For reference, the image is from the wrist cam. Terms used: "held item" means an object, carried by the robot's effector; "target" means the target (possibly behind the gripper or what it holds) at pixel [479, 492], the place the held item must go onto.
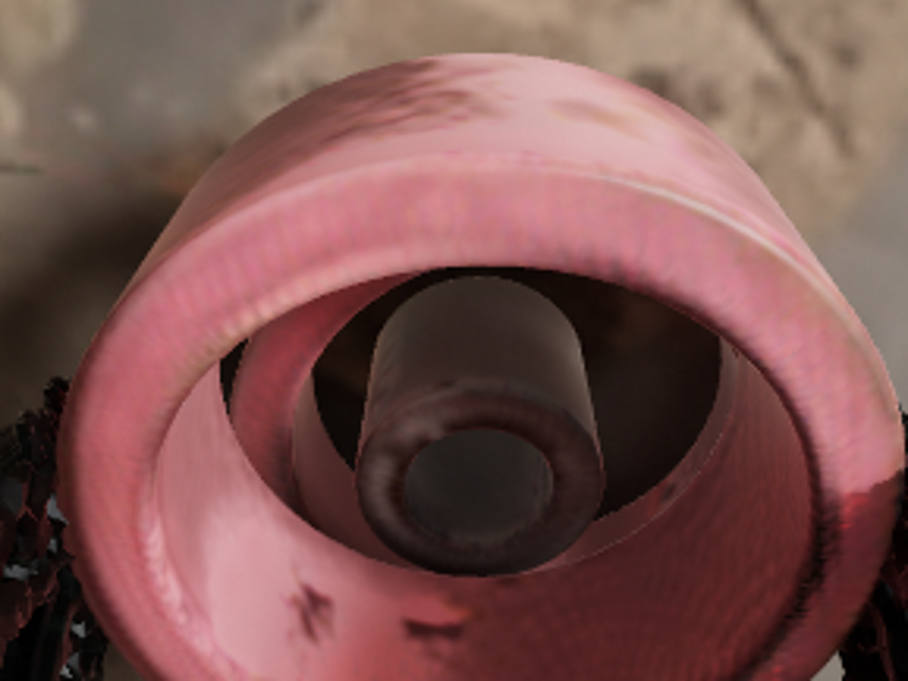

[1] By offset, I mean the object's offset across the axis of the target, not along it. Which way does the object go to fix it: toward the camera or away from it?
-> Away from the camera, 16 mm.
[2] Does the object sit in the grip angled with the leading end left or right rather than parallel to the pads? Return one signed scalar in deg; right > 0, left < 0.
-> 0
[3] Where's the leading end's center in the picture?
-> (478, 381)
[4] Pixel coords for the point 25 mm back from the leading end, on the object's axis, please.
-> (480, 536)
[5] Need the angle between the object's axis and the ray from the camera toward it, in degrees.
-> 32°
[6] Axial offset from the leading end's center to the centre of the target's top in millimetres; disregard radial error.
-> 3 mm
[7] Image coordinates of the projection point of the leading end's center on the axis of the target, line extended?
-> (479, 506)
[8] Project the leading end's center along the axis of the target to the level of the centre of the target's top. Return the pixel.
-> (478, 368)
